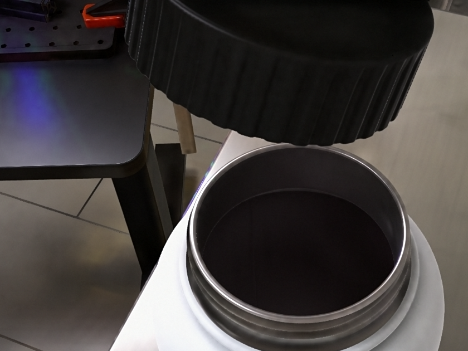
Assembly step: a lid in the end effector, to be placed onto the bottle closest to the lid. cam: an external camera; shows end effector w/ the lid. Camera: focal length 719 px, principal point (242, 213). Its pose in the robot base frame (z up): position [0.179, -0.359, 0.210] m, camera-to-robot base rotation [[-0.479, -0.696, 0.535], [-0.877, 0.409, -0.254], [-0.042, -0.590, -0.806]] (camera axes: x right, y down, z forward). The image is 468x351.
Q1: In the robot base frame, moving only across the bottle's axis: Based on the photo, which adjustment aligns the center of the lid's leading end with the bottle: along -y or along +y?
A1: +y

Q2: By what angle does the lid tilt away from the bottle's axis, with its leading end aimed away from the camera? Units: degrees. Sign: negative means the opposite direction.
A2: -11

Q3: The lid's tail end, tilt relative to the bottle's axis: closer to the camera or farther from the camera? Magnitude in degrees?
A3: 11 deg farther

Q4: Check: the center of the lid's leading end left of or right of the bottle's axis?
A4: left

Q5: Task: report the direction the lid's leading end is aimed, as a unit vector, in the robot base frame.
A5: [-0.02, 0.32, -0.95]

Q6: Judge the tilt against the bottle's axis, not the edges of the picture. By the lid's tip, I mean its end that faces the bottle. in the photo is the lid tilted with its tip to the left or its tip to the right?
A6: left

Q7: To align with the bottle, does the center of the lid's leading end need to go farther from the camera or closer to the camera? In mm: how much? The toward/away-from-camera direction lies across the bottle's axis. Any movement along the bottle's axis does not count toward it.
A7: 21.0 mm closer

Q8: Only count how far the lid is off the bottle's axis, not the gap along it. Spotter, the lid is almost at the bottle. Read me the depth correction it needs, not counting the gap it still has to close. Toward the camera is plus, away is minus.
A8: +21.0 mm

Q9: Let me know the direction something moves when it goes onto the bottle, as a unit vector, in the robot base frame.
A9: [0.00, 0.00, -1.00]
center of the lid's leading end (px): (267, 55)
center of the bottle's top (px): (298, 223)
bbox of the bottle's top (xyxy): [188, 140, 410, 321]
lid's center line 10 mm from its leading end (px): (278, 18)
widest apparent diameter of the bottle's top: 222 px
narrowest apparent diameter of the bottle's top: 180 px
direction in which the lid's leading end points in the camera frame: [-0.23, 0.70, 0.67]
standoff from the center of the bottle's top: 39.9 mm
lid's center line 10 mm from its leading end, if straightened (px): (266, 22)
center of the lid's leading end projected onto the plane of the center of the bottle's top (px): (269, 162)
